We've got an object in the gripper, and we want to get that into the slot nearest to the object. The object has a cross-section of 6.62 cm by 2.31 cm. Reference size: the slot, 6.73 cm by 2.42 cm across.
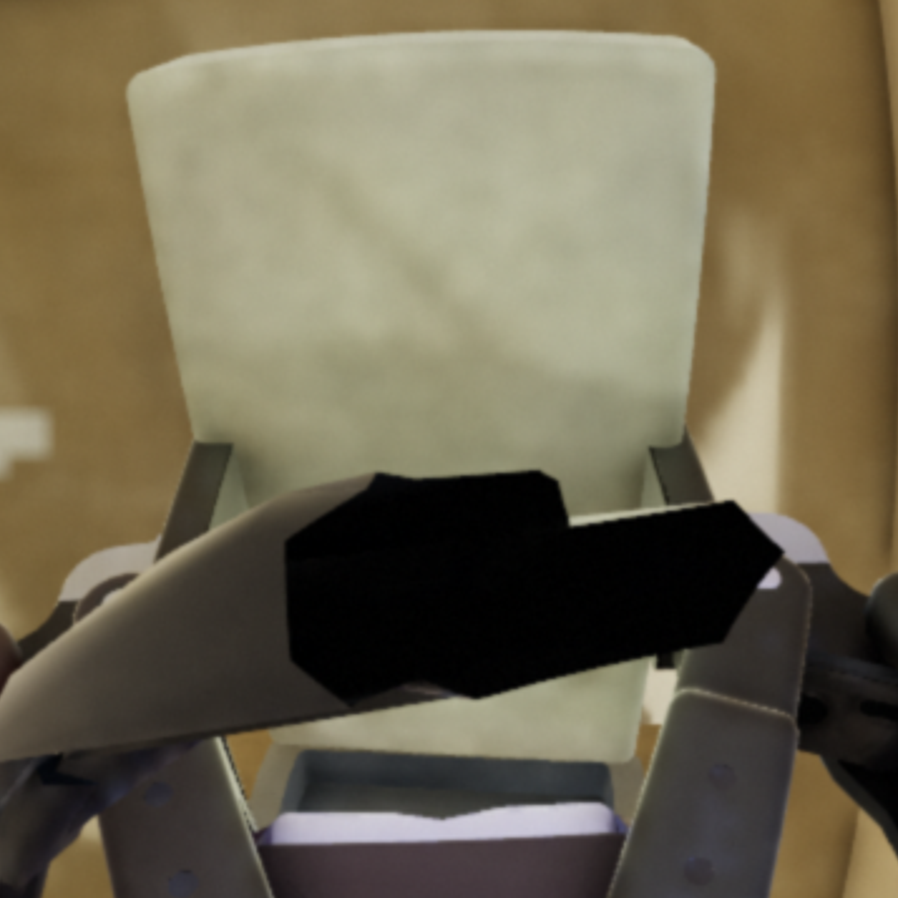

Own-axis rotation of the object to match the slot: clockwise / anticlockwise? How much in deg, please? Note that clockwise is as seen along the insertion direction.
anticlockwise, 1°
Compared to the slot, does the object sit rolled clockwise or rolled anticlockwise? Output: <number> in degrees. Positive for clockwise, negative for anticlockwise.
1
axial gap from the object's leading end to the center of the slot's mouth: 22.0 mm
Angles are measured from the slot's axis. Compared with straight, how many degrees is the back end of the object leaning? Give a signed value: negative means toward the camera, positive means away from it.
-2°
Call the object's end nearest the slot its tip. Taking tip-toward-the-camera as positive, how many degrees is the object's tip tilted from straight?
-2 degrees
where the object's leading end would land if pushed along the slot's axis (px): (457, 787)
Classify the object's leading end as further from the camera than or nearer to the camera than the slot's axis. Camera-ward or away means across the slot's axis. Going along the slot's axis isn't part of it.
further
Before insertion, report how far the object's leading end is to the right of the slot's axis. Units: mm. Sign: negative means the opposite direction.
2.4
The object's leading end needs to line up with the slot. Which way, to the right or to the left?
left
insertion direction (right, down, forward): [0.05, 0.76, 0.65]
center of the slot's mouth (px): (446, 801)
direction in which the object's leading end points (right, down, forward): [0.05, 0.73, 0.68]
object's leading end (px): (453, 712)
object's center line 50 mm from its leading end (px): (442, 487)
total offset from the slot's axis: 4.2 mm
